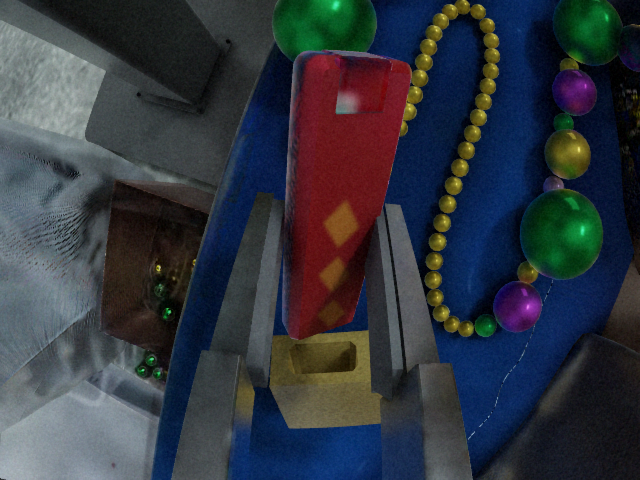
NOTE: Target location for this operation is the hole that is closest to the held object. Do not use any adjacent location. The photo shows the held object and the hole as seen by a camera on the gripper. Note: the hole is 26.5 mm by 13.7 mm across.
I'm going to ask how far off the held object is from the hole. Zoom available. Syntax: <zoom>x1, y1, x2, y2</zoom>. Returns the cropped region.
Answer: <zoom>60, 40, 410, 390</zoom>
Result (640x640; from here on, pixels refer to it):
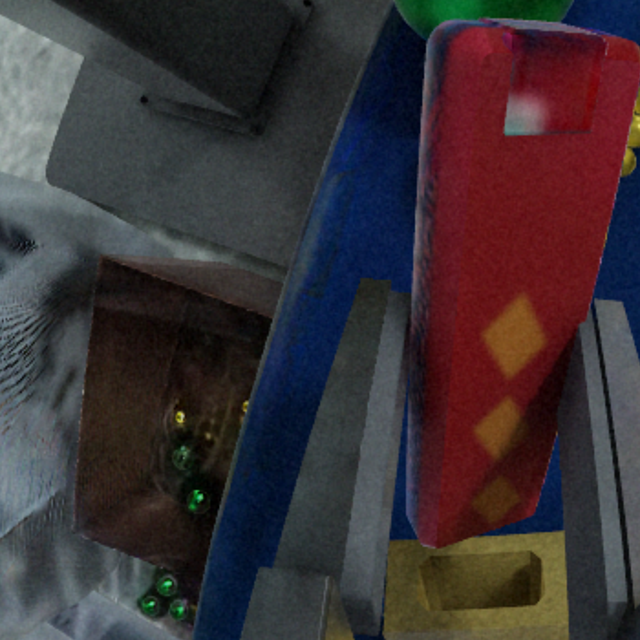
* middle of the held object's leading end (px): (472, 517)
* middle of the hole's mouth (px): (480, 580)
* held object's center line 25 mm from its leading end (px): (487, 417)
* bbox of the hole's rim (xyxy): [416, 549, 546, 611]
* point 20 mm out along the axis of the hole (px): (474, 526)
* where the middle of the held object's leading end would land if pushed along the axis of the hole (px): (479, 583)
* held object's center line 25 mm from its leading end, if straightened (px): (460, 417)
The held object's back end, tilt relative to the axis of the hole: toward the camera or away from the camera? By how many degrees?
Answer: toward, 1 deg
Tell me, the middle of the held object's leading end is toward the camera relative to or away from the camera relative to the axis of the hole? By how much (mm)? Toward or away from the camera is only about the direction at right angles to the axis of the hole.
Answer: toward, 0.6 mm
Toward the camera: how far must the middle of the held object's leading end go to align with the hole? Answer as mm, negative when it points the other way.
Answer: -0.6
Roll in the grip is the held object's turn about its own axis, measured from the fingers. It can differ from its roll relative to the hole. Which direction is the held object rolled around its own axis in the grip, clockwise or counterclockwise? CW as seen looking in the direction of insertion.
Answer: counterclockwise
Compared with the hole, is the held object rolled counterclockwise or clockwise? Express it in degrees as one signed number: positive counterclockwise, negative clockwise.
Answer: 25
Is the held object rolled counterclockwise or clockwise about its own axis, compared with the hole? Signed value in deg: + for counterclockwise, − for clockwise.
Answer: 25
